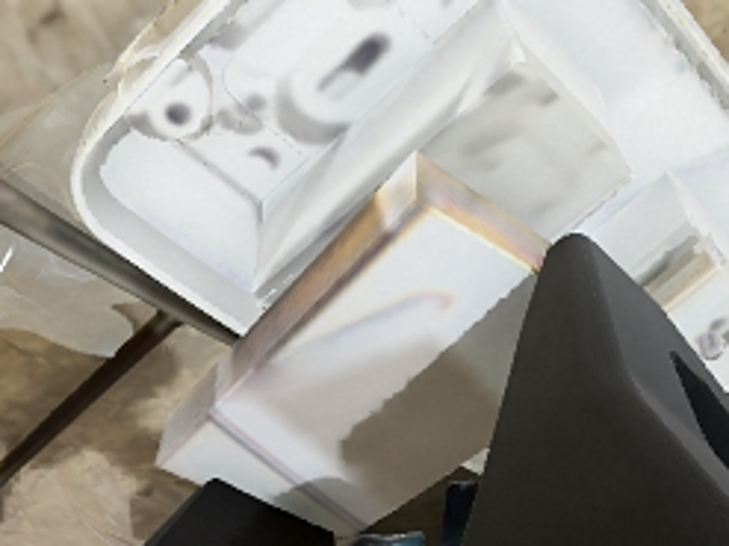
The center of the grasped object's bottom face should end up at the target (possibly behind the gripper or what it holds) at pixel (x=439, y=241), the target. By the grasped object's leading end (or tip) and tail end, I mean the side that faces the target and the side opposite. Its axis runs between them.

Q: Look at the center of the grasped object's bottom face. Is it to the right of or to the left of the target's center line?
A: Left
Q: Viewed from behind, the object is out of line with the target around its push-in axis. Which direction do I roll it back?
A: Clockwise
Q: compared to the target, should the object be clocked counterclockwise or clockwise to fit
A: clockwise
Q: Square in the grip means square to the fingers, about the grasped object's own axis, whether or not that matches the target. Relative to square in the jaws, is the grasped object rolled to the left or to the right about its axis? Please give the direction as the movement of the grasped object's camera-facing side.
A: Left
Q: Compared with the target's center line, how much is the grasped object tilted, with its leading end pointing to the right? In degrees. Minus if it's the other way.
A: 5.9
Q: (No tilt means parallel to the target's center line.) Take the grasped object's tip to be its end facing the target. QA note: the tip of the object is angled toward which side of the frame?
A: Right
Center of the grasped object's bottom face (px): [379, 366]
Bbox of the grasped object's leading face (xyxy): [163, 150, 629, 506]
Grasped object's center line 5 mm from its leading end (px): [378, 401]
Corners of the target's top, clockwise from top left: [243, 297], [523, 56], [638, 176], [372, 382]
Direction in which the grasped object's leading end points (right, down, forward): [-0.01, -0.44, 0.90]
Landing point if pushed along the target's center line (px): [367, 261]
